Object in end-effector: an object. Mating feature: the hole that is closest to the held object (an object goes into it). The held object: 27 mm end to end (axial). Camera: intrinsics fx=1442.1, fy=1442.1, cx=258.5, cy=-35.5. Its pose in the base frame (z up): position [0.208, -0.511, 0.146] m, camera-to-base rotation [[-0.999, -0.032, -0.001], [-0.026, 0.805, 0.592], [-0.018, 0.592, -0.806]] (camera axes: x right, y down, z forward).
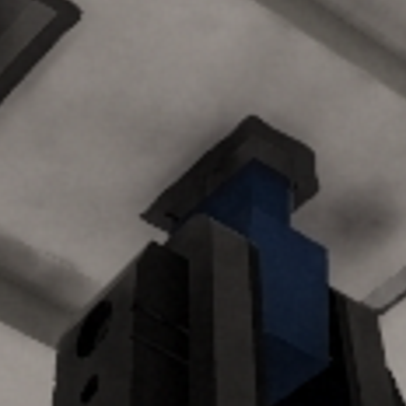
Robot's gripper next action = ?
It's lined up and straight, so push it straight in.

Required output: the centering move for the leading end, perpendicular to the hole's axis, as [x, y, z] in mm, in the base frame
[-0.2, 0.2, 0.0]

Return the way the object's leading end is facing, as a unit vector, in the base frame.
[0.00, -0.03, -1.00]

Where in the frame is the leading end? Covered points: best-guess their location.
(235, 206)

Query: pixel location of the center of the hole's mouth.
(237, 194)

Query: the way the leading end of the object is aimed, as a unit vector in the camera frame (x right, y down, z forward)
[0.02, -0.62, 0.79]

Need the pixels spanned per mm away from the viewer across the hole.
5.6

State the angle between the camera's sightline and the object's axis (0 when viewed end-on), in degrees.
47.6

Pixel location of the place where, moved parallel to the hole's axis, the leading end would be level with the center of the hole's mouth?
(235, 193)
